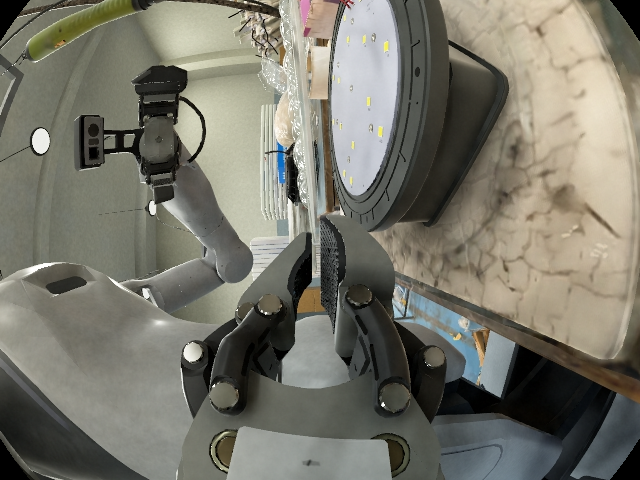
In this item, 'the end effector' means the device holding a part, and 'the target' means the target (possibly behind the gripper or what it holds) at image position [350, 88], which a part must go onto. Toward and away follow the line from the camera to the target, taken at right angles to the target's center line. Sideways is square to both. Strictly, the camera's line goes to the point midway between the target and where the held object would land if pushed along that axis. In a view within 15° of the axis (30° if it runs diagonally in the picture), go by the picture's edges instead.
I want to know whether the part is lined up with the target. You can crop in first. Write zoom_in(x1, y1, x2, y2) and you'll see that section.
zoom_in(140, 10, 510, 380)
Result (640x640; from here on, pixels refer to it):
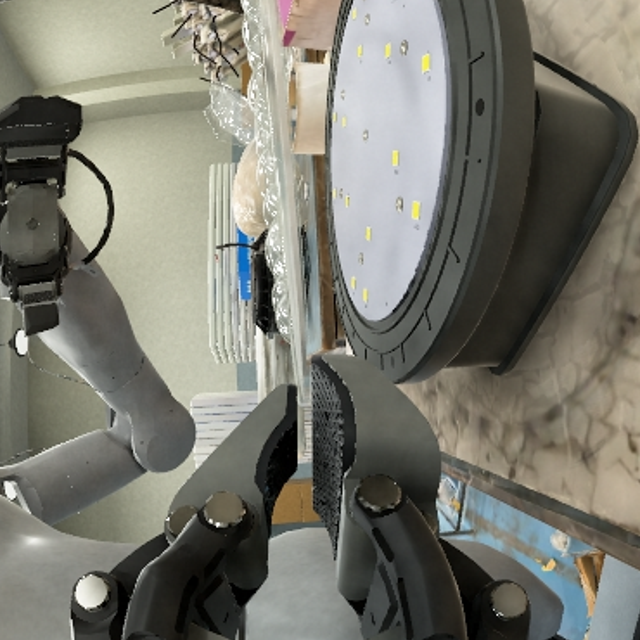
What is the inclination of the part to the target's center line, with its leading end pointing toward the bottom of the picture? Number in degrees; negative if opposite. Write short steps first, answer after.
Leading end at (280, 153)
10 mm back along its center line: (255, 156)
If it were straight, that would be at (255, 154)
The difference has a component of 2.5 px toward the bottom of the picture
At about 2.43 px/mm, that's 2.5 / 2.43 = 1.0 mm
Its back end leans asin(1.0 / 10) = 6° that way, so its leading end points toward the top of the picture
=> -6
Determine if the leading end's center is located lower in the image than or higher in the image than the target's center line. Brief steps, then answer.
Leading end at (280, 153), target at (364, 135)
Gap along the axis ≈ 33.9 mm
Pushed straight on, it lands at (364, 156)
Its miss has a component of 20.2 px toward the bottom of the picture
Scale that way ≈ 2.34 px/mm
Offset = 20.2 / 2.34 = 8.6 mm
=> Lower
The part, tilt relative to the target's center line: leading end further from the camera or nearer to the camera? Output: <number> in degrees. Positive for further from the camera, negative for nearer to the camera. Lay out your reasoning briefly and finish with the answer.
If it were straight, the part would be seen about 86° from end-on
It's seen about 89° from end-on
Its back end leans 89 - 86 = 3° further from the camera, so its leading end points nearer to the camera
=> -3
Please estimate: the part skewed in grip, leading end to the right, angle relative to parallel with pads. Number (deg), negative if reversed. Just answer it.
83
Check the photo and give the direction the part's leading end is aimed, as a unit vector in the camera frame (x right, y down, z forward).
[0.99, -0.12, 0.03]
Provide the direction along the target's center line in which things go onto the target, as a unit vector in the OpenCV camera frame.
[0.99, -0.06, 0.13]
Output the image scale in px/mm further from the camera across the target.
0.6
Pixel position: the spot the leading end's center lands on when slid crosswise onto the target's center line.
(280, 133)
